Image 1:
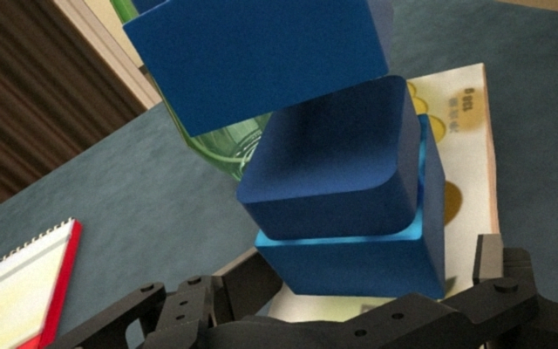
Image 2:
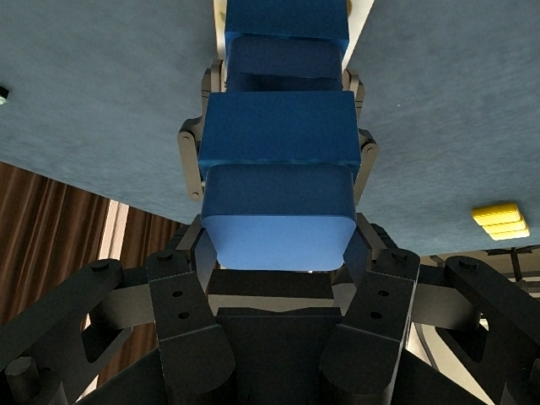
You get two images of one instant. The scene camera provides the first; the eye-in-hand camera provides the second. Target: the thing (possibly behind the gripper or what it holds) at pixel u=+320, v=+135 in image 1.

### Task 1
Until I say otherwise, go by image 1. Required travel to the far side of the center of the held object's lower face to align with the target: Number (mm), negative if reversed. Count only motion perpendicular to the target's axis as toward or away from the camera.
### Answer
-8.1
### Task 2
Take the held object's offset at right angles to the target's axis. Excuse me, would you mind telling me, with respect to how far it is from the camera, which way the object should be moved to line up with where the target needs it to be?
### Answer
Nearer the camera
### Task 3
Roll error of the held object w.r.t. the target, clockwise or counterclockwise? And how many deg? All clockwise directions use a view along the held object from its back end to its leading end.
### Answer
6.3° counterclockwise
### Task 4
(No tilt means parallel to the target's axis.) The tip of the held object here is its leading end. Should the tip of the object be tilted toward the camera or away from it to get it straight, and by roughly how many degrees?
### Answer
Away from the camera, 8.7°
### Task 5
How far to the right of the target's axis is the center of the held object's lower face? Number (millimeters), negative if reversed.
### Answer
4.1
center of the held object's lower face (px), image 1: [299, 69]
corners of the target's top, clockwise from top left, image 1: [274, 104], [408, 69], [395, 185], [227, 204]
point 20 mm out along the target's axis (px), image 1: [297, 91]
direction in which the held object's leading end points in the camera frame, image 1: [0.41, 0.79, 0.45]
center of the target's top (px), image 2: [280, 111]
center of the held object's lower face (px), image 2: [281, 139]
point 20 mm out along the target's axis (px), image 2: [280, 143]
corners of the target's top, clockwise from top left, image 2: [224, 71], [347, 79], [323, 141], [229, 136]
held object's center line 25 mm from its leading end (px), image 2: [280, 180]
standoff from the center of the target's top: 23.0 mm
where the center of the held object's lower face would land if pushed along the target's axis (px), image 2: [282, 101]
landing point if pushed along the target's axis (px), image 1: [325, 119]
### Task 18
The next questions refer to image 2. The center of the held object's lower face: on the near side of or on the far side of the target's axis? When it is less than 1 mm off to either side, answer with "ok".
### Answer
near side
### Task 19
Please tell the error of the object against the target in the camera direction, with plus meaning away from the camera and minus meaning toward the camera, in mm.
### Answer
-9.1 mm
